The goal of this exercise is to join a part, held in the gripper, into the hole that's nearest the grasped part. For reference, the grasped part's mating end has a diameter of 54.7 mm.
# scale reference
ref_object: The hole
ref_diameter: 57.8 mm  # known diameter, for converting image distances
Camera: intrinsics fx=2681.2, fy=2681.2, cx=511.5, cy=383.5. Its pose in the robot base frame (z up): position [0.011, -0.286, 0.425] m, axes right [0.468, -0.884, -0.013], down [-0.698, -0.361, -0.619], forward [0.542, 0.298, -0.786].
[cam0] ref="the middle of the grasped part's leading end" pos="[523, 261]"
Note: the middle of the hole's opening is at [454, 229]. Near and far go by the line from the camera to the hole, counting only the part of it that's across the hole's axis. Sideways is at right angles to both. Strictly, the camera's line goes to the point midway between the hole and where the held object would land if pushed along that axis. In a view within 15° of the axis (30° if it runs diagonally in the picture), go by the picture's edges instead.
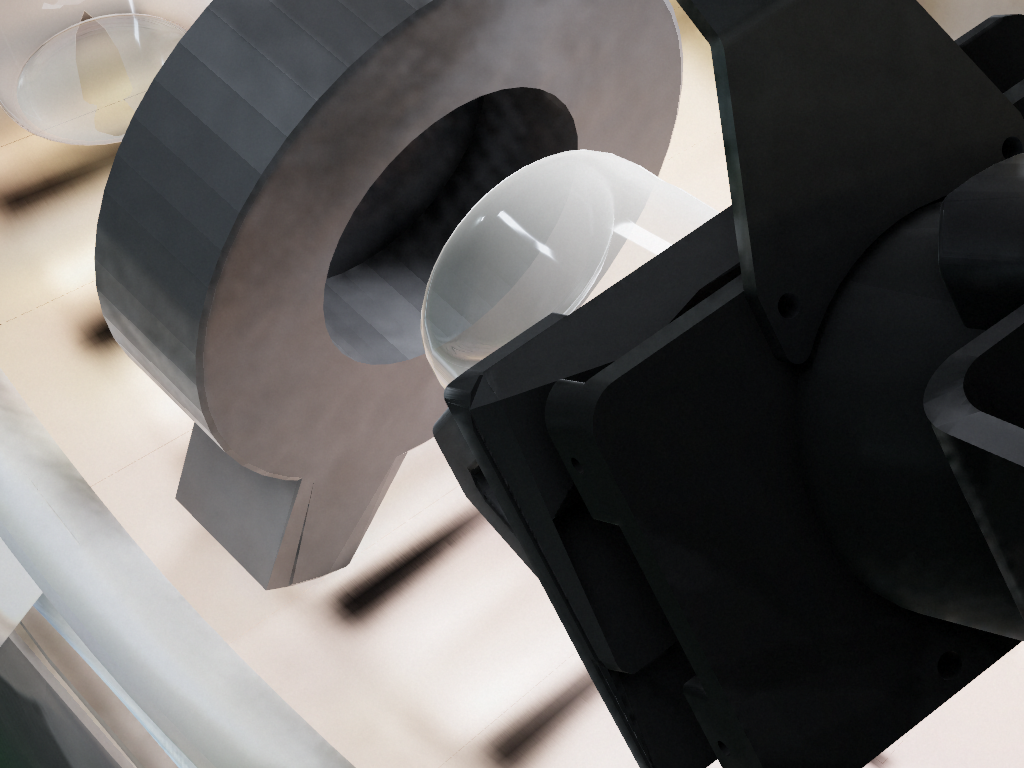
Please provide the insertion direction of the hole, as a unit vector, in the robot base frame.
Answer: [0.36, 0.93, 0.00]

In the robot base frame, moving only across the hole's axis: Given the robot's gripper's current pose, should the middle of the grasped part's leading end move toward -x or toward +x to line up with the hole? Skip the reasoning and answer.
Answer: -x

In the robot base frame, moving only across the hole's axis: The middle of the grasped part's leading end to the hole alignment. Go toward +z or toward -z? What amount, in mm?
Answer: 2.1 mm -z

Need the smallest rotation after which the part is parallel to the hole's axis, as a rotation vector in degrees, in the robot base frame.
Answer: [4, -1, 2]

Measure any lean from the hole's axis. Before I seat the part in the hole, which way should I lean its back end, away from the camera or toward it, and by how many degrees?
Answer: Away from the camera, by 5 degrees.
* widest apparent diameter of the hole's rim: 333 px
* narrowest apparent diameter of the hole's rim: 173 px
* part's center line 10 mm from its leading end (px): [560, 293]
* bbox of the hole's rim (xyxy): [323, 87, 577, 364]
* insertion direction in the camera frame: [-0.66, -0.59, 0.47]
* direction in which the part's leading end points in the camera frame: [-0.62, -0.56, 0.54]
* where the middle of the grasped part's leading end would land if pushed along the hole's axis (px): [466, 213]
